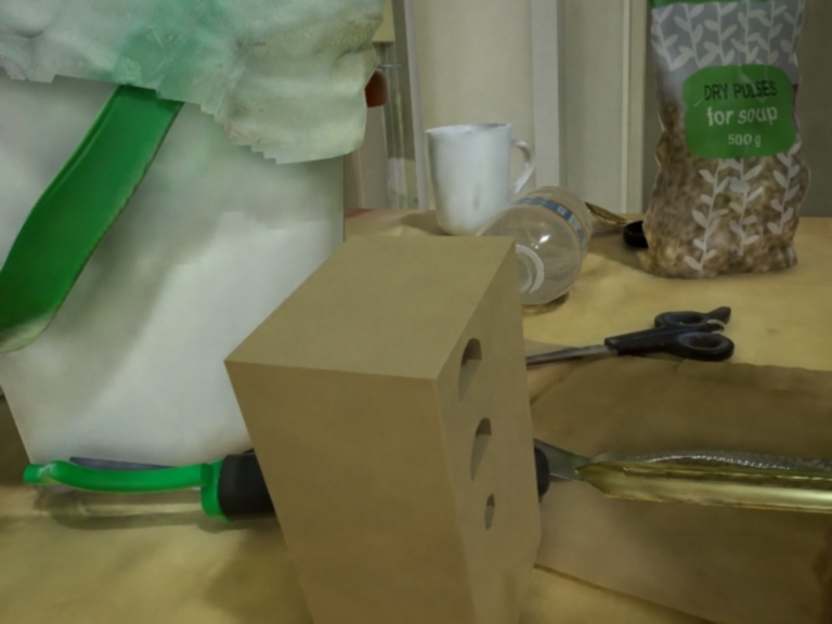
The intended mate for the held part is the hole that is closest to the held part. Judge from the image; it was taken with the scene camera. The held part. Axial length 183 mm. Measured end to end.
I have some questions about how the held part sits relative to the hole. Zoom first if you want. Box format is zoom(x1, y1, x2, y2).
zoom(410, 274, 760, 624)
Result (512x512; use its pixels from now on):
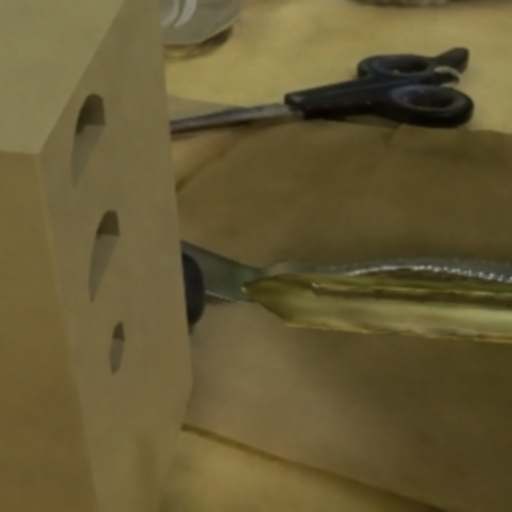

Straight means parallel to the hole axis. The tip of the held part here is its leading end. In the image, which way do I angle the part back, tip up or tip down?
Tip up

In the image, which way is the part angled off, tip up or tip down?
Tip down
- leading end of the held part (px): [242, 287]
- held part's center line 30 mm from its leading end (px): [483, 311]
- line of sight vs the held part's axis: 80°
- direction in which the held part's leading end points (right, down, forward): [-0.92, -0.01, 0.40]
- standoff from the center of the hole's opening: 19.8 mm
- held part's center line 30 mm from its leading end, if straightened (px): [482, 319]
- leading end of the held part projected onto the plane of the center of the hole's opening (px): [103, 268]
